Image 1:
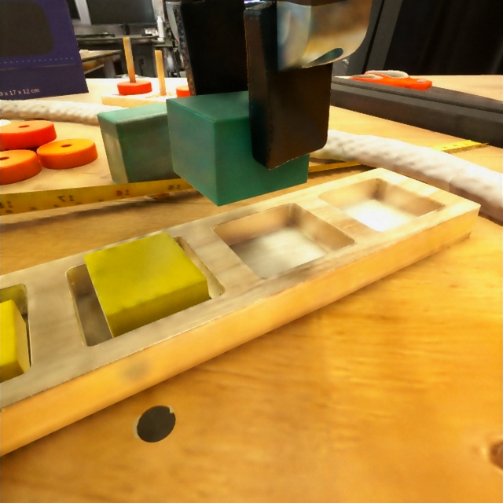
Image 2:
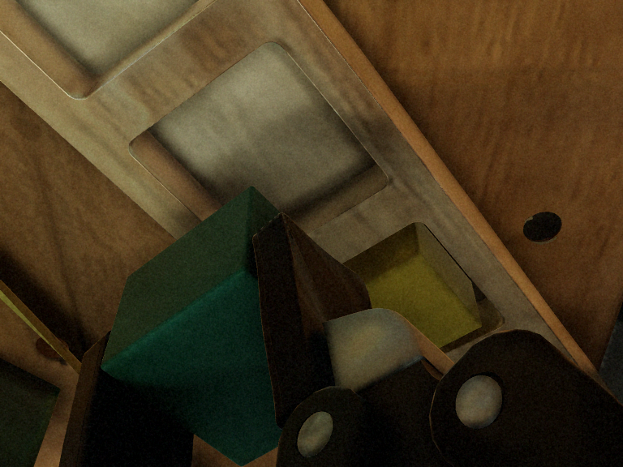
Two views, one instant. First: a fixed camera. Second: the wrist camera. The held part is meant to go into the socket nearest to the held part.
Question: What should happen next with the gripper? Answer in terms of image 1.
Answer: Tilt the held part's back end 2.3 degrees left, pivoting on its leading end. Roll it 3.1 degrees clockwise, as seen from its back end. Shift the held part 14.3 mm right and 3.0 mm to the near side. Then slide it straight in.

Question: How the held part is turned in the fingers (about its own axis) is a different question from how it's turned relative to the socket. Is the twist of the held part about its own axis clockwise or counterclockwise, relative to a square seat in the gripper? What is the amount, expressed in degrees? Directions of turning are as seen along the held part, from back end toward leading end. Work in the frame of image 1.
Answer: counterclockwise, 1.4 degrees
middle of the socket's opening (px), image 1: (280, 234)
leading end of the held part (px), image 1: (238, 177)
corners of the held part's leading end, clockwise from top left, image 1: (172, 172), (253, 155), (308, 183), (217, 208)
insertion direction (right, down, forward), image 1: [0.02, 0.83, 0.56]
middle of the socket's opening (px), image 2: (260, 165)
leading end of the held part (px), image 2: (249, 287)
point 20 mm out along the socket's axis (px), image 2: (255, 224)
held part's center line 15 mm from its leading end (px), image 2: (245, 341)
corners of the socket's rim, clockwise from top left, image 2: (122, 146), (274, 35), (393, 183), (249, 268)
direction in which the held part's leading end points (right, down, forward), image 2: [-0.01, -0.57, 0.82]
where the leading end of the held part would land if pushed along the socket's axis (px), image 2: (255, 223)
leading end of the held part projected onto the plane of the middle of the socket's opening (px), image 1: (240, 230)

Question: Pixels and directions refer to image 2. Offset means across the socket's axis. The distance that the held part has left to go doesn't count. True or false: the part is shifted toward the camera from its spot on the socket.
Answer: False
